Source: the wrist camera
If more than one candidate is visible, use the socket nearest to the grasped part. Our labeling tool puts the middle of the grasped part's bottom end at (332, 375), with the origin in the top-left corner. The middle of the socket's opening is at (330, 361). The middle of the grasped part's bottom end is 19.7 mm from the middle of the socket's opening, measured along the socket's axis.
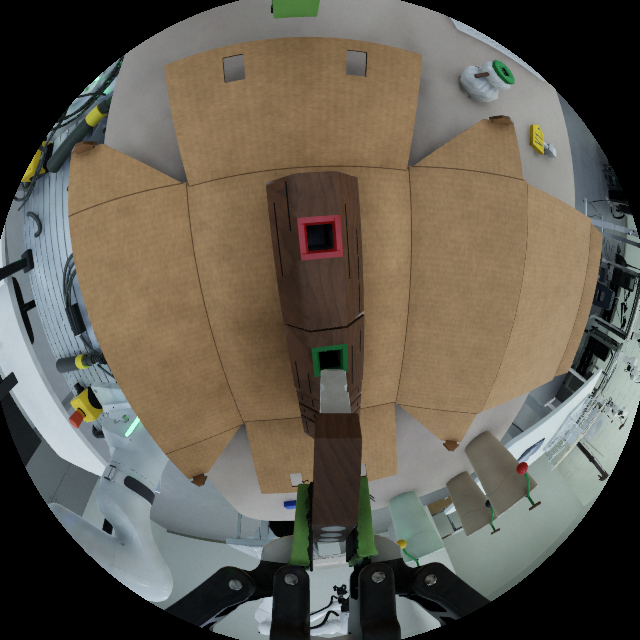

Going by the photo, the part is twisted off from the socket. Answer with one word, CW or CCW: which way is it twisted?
CW

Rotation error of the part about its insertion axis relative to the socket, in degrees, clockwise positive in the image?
+5.9

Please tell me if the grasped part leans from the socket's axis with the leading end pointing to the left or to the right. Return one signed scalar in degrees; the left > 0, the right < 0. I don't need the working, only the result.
-7.4

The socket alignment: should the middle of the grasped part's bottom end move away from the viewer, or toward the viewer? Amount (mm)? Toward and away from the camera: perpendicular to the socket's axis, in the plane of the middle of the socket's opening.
4 mm away
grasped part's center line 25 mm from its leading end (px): (334, 411)
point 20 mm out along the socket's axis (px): (336, 381)
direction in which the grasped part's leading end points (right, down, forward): [0.01, -0.41, 0.91]
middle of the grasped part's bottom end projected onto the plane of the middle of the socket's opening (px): (326, 355)
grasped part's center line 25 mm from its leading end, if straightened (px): (341, 410)
